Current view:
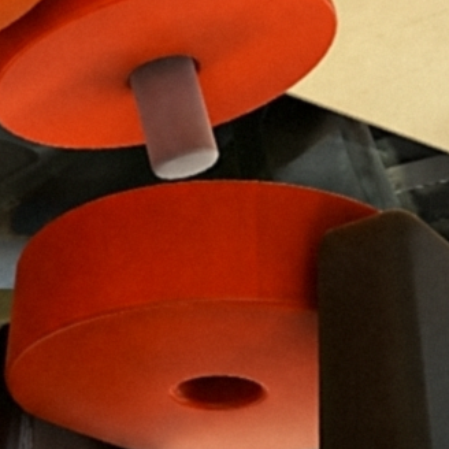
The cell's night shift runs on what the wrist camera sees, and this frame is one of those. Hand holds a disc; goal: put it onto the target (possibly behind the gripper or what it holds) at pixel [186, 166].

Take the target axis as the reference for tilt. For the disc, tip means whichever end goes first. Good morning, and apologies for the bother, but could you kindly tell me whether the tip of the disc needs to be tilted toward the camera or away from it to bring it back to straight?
Toward
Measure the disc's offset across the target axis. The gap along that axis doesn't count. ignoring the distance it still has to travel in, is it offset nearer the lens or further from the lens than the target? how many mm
nearer the lens, 8.6 mm
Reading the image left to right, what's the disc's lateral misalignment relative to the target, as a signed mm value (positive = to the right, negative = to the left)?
+0.9 mm
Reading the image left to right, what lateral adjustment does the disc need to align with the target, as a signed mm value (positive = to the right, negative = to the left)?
-0.9 mm
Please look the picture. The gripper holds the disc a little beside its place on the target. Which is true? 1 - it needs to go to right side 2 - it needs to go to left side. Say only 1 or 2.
2
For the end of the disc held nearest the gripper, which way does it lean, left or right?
left
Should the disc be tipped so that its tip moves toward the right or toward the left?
Its tip should move toward the left.
